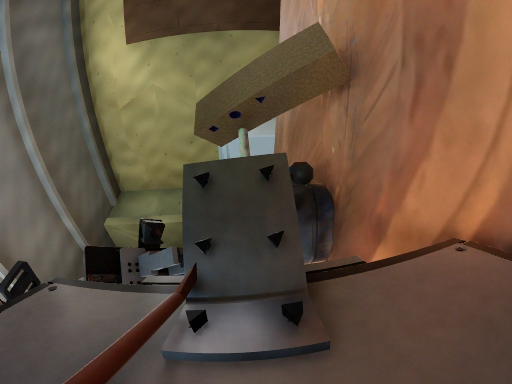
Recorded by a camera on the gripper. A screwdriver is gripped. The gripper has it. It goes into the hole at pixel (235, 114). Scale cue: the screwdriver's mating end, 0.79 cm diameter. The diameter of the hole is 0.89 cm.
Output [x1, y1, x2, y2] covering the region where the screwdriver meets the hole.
[190, 80, 290, 180]
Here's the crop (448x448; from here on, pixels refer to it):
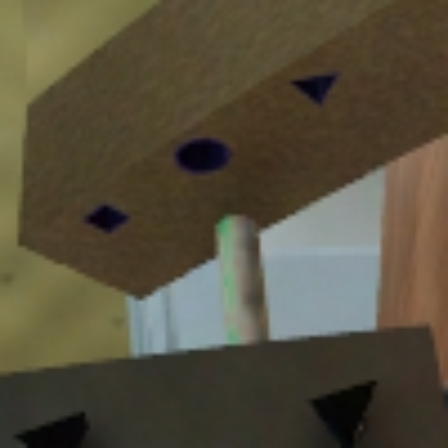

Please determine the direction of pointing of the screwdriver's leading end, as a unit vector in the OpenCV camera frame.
[-0.10, -0.92, 0.37]

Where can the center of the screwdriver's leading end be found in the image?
(236, 227)

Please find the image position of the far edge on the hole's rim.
(204, 171)

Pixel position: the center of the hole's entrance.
(202, 156)

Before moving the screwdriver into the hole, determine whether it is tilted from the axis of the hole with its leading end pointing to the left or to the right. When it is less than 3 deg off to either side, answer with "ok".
ok

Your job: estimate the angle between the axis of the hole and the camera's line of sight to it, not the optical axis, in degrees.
51 deg

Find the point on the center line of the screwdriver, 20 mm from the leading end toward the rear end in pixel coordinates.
(244, 318)

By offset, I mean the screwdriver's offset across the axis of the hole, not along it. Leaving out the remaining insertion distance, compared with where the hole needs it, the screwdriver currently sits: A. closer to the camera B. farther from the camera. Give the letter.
B

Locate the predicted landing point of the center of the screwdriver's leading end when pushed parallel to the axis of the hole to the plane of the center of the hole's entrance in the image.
(233, 185)

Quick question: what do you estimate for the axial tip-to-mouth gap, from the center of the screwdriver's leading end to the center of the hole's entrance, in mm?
9.9 mm

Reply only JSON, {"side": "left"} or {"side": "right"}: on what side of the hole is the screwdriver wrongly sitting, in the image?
{"side": "right"}

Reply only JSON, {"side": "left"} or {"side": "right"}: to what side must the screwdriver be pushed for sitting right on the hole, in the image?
{"side": "left"}
